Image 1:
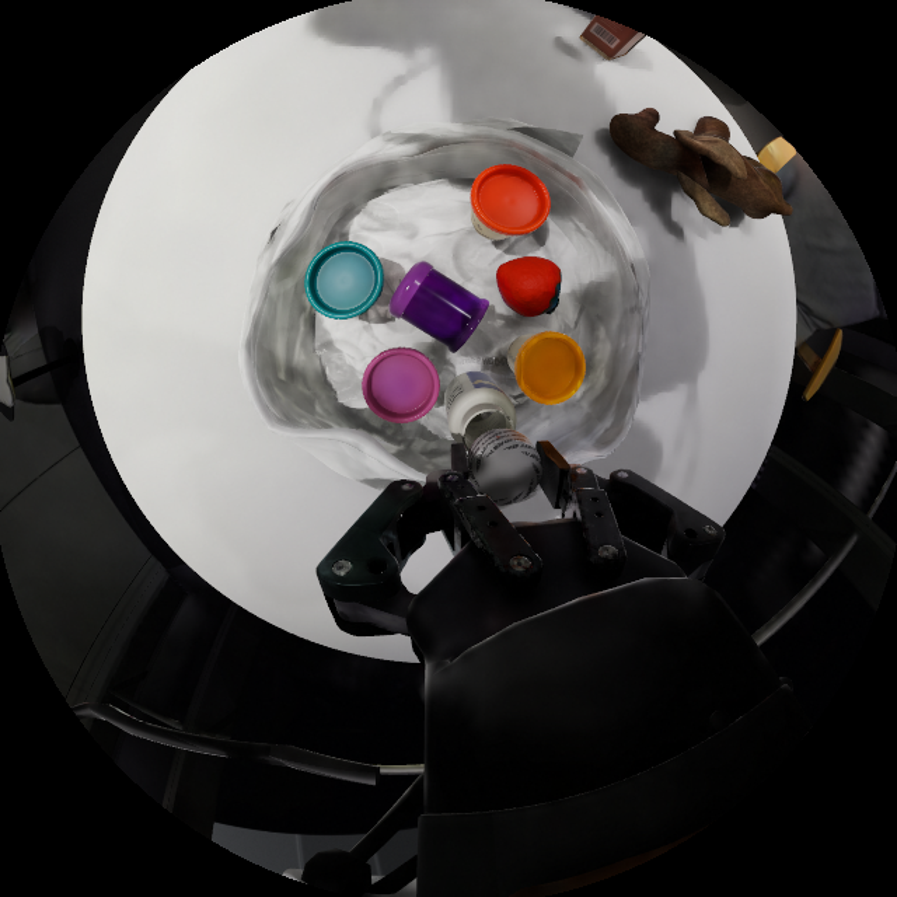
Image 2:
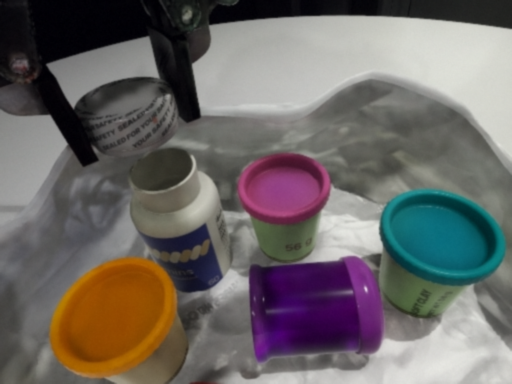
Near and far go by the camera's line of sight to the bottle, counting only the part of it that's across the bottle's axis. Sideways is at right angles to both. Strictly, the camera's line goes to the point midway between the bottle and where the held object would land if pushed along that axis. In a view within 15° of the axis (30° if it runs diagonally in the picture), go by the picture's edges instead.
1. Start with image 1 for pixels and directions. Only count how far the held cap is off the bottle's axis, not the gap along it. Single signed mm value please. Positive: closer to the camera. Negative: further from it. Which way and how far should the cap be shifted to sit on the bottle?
6.7
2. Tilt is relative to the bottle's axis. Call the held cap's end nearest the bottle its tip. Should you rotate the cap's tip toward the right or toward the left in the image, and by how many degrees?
Toward the left, 2°
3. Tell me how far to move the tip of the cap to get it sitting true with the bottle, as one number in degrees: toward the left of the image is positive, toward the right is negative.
2°
